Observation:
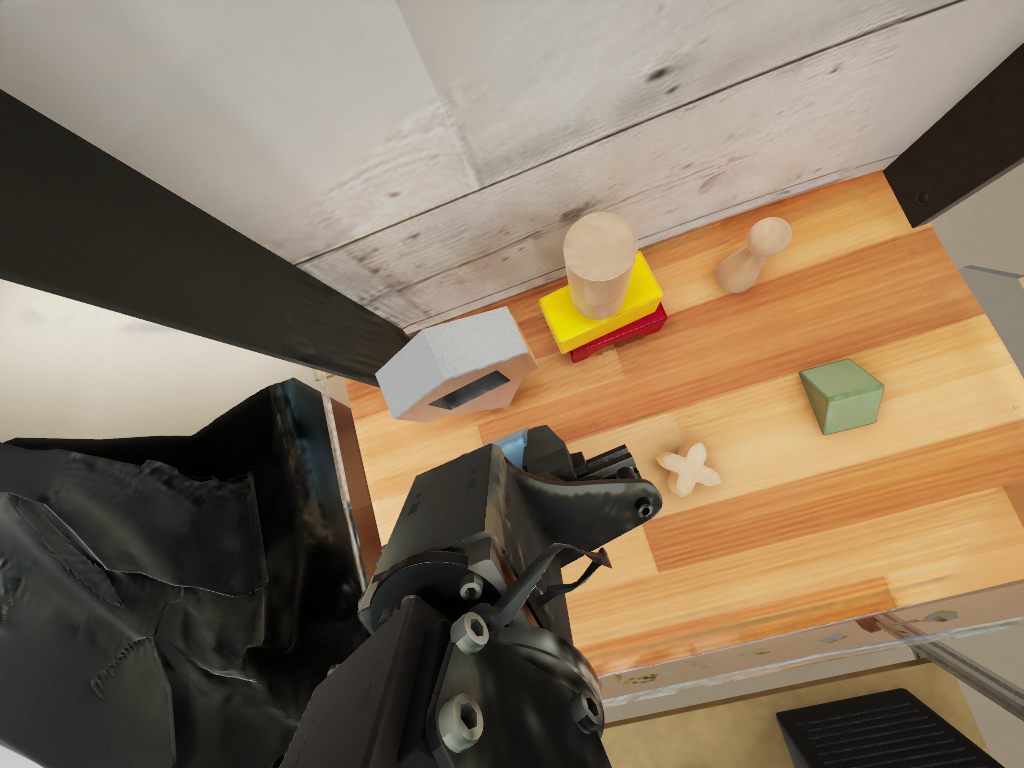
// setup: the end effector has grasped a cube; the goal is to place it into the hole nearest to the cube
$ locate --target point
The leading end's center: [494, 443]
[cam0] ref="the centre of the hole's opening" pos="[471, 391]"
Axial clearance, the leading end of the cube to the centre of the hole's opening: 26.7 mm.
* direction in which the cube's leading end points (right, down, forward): [-0.41, -0.91, 0.01]
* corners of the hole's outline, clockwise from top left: [426, 404], [496, 369], [510, 380], [451, 410]
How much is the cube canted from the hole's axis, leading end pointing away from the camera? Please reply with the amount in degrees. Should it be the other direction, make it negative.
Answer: -11
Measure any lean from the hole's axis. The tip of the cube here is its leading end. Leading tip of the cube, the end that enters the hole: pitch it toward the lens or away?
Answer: Away
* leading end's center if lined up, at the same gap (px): [495, 444]
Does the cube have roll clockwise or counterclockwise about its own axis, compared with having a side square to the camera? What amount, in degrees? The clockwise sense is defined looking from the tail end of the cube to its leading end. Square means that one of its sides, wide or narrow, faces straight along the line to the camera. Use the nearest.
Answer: counterclockwise, 13°
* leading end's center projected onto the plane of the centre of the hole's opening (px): [470, 389]
